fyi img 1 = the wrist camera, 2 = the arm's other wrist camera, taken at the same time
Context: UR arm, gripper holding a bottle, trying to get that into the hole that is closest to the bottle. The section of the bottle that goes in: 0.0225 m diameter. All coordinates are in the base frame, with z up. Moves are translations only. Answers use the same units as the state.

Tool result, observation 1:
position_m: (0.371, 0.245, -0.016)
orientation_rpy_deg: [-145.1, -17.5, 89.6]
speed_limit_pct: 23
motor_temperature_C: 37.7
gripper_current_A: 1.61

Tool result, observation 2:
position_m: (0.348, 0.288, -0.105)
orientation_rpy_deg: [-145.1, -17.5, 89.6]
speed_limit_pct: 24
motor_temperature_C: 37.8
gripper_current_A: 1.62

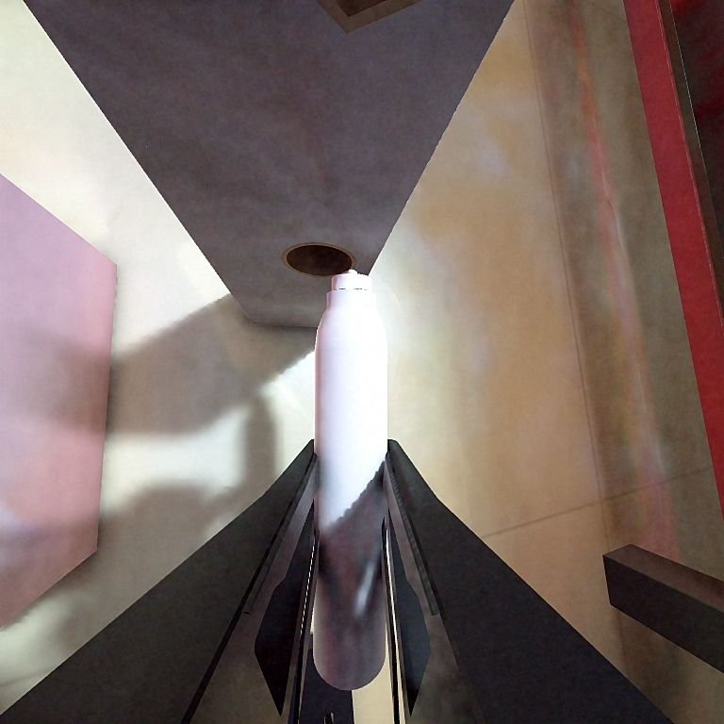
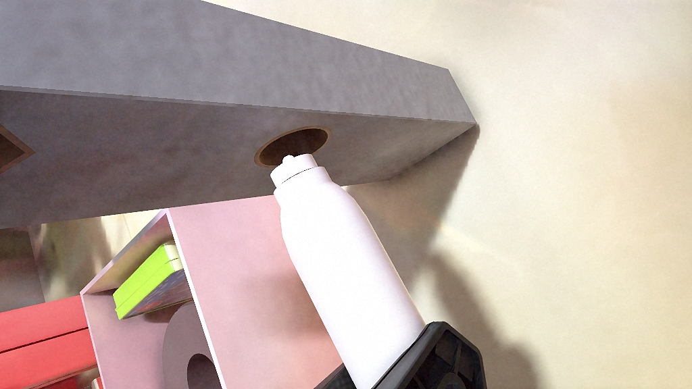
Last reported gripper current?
1.62 A
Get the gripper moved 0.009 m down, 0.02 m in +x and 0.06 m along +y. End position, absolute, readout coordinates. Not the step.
(0.368, 0.348, -0.114)
